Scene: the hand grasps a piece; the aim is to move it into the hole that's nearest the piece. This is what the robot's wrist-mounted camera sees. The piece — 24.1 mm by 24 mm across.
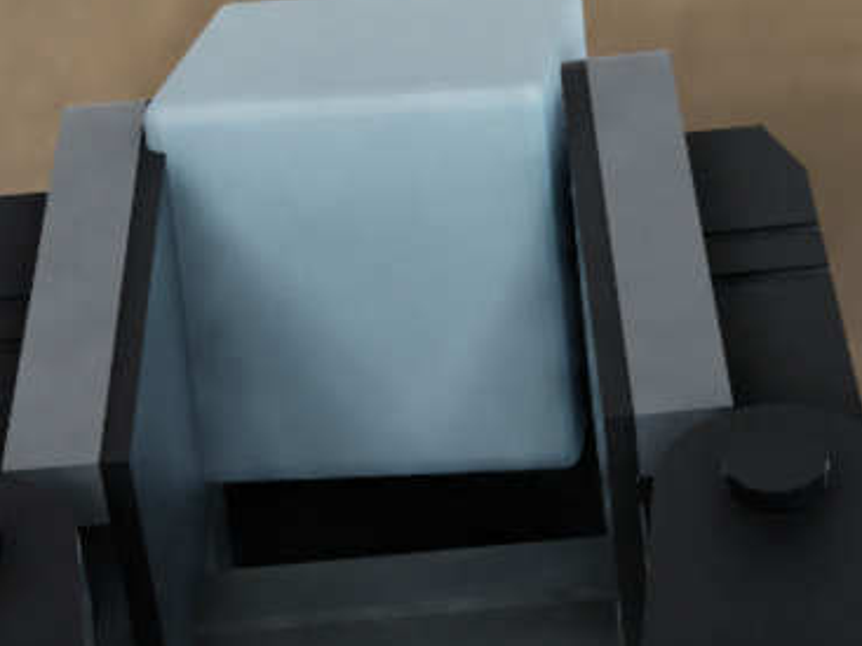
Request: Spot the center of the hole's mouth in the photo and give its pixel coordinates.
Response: (411, 466)
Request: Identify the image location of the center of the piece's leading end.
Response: (409, 405)
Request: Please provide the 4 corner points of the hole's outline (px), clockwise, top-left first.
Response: (215, 408), (609, 372), (635, 533), (187, 573)
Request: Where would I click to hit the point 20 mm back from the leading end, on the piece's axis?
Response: (376, 102)
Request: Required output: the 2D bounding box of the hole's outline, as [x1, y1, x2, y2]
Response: [187, 372, 635, 573]
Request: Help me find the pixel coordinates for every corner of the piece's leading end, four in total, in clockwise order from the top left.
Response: (258, 345), (613, 328), (582, 474), (185, 490)
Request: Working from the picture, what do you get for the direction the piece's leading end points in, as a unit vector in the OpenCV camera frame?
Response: [0.10, 0.96, 0.25]
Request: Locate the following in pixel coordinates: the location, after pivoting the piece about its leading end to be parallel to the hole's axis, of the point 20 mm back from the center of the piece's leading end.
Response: (377, 102)
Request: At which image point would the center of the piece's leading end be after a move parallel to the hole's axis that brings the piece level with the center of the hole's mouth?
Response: (413, 446)
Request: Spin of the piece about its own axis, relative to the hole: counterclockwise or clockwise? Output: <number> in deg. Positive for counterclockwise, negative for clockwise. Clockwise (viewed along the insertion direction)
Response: -7.7
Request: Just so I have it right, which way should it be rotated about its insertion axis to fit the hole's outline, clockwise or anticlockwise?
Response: Anticlockwise
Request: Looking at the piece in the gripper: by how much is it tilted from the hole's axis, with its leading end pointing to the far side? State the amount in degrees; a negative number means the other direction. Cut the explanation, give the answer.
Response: 0.3
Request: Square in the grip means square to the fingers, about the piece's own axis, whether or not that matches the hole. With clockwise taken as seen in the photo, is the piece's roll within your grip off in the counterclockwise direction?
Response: No
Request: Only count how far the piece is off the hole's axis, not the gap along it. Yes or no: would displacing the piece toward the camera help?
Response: Yes
